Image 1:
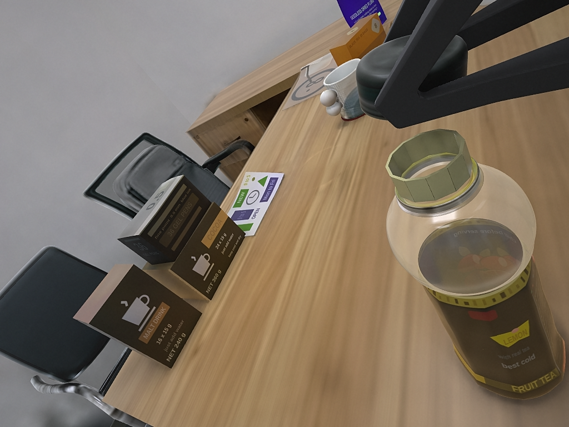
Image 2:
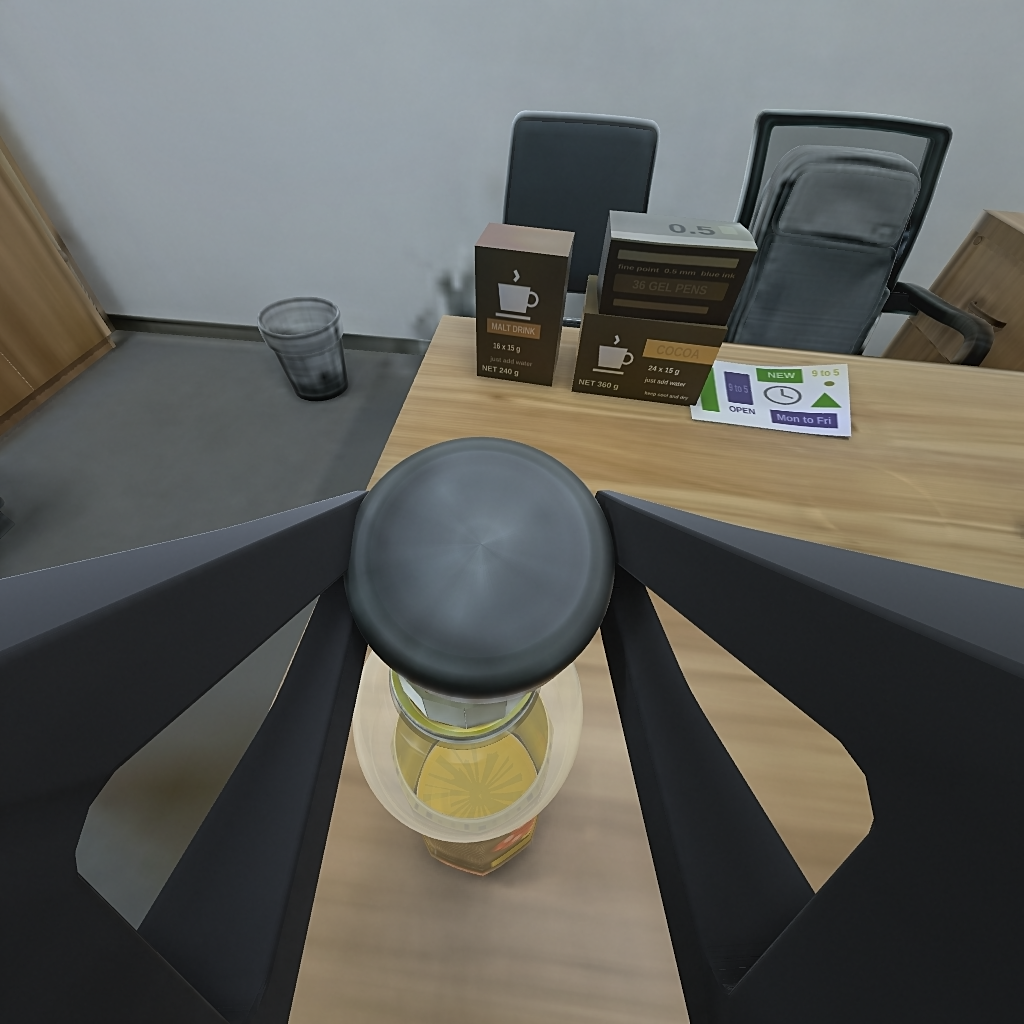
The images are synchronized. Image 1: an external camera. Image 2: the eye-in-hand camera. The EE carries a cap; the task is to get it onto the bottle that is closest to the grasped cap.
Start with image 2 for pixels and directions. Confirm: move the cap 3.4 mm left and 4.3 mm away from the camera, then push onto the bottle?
No. Swing the cap's upper end 16° away from the camera, pivoting on its lower end. Then make that move, and guide it straight on.
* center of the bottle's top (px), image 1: [422, 153]
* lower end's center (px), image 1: [410, 94]
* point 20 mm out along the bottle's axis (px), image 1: [407, 119]
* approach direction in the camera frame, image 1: [0.55, 0.65, 0.52]
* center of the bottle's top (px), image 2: [467, 629]
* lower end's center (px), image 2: [482, 579]
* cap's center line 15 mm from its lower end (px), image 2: [481, 551]
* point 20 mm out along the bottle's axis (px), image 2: [464, 585]
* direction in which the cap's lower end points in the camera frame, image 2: [-0.05, 0.42, 0.91]
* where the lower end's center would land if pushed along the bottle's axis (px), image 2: [483, 646]
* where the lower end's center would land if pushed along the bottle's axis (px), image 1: [430, 146]
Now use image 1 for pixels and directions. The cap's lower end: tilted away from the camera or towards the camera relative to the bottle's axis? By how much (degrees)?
away, 2°
